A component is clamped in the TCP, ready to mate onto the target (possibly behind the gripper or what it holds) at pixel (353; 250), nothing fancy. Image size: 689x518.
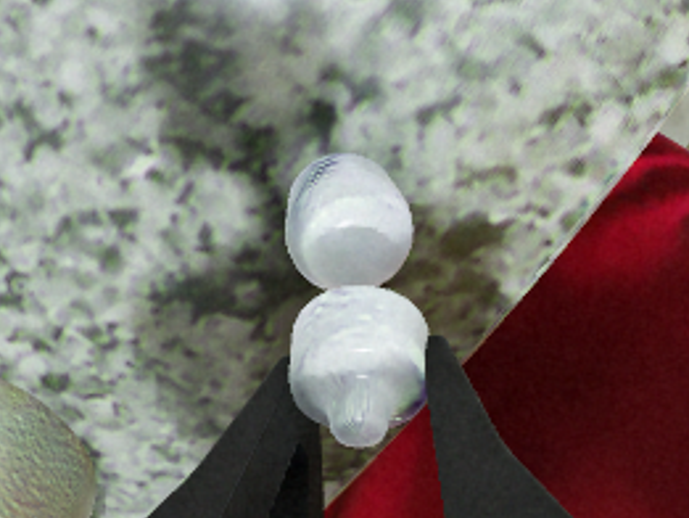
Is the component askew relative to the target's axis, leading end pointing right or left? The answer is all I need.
Right
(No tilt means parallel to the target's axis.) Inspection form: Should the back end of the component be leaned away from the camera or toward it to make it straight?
The back end should be leaned 10.4° toward the camera.
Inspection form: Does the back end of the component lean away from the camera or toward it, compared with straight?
The back end leans 10.4° away from the camera.
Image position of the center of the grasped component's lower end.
(360, 334)
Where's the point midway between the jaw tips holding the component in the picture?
(368, 368)
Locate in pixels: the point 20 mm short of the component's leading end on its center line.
(358, 429)
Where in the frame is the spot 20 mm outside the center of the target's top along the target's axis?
(364, 294)
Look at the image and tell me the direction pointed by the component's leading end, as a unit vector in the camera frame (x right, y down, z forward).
[0.01, -0.59, 0.81]
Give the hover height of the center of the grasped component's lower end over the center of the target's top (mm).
32.4 mm
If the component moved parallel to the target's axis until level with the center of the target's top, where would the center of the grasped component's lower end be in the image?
(343, 253)
